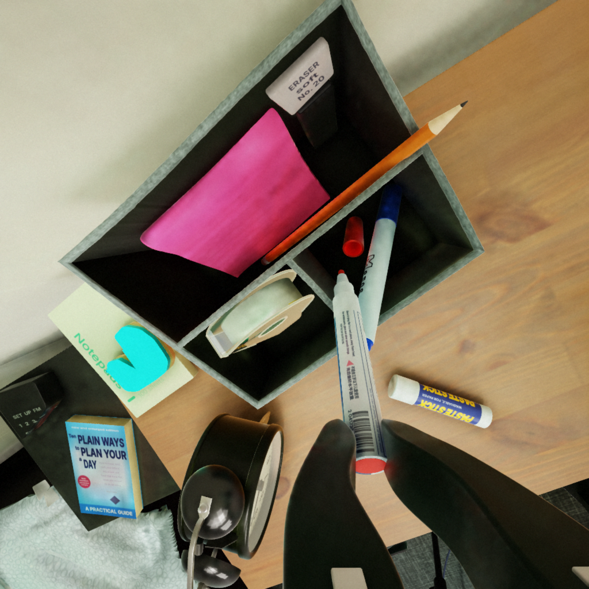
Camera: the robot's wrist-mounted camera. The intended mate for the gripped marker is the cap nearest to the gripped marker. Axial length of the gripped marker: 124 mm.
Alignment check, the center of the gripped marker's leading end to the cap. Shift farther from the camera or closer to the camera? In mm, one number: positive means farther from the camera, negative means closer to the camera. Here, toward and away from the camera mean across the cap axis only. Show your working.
Leading end at (341, 271), cap at (353, 248)
Gap along the axis ≈ 29.4 mm
Pushed straight in, it lands at (343, 245)
Its miss has a component of 2.6 px closer to the camera
Scale that way ≈ 1.16 px/mm
Offset = 2.6 / 1.16 = 2.2 mm
Answer: 2.2
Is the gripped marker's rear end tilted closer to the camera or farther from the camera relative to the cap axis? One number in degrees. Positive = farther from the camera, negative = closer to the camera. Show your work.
Leading end at (341, 271)
50 mm back along its center line: (349, 326)
If it were straight, that would be at (335, 328)
The difference has a component of 2.1 px closer to the camera
At about 1.23 px/mm, that's 2.1 / 1.23 = 1.7 mm
Its rear end leans asin(1.7 / 50) = 2° that way, so its leading end points farther from the camera
Answer: -2
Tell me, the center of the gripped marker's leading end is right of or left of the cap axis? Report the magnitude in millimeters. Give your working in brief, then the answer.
Leading end at (341, 271), cap at (353, 248)
Gap along the axis ≈ 29.4 mm
Pushed straight in, it lands at (343, 245)
Its miss has a component of 9.8 px left
Scale that way ≈ 1.41 px/mm
Offset = 9.8 / 1.41 = 7.0 mm
Answer: 7.0 mm left
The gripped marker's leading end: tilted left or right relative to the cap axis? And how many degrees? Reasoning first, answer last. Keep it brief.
Leading end at (341, 271)
50 mm back along its center line: (349, 326)
If it were straight, that would be at (335, 328)
The difference has a component of 13.4 px right
At about 1.85 px/mm, that's 13.4 / 1.85 = 7.2 mm
Its rear end leans asin(7.2 / 50) = 8° that way, so its leading end points left
Answer: 8° left
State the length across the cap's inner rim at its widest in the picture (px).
17
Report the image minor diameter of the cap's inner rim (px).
14
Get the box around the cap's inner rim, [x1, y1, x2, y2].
[344, 241, 361, 255]
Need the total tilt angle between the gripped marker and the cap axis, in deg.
9
